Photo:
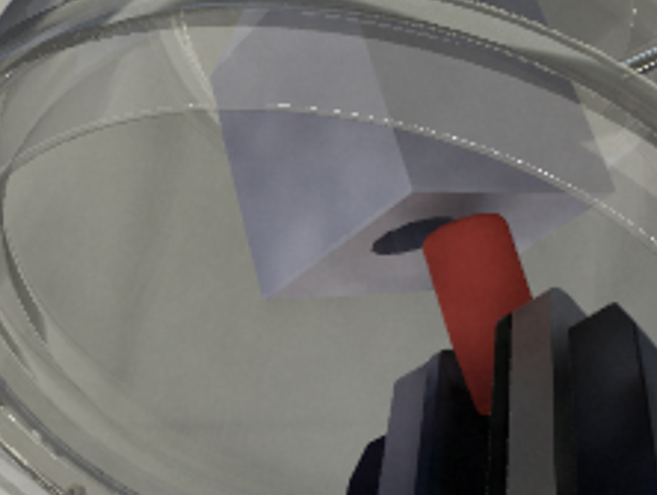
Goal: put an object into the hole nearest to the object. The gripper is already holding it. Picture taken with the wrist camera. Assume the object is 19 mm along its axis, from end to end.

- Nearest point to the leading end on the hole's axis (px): [421, 257]
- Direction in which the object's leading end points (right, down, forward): [-0.30, -0.83, 0.48]
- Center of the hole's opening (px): [414, 236]
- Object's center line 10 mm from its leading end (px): [492, 317]
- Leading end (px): [462, 229]
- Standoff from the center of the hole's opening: 2.5 mm
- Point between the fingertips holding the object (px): [531, 382]
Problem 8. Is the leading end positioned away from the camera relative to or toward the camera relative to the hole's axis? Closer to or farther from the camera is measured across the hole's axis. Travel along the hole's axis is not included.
Toward
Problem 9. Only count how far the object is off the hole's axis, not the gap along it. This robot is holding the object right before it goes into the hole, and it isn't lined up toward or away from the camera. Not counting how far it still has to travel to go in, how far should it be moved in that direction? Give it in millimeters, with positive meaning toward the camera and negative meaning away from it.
-5.1 mm
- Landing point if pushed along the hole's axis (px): [455, 207]
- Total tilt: 0.4 degrees
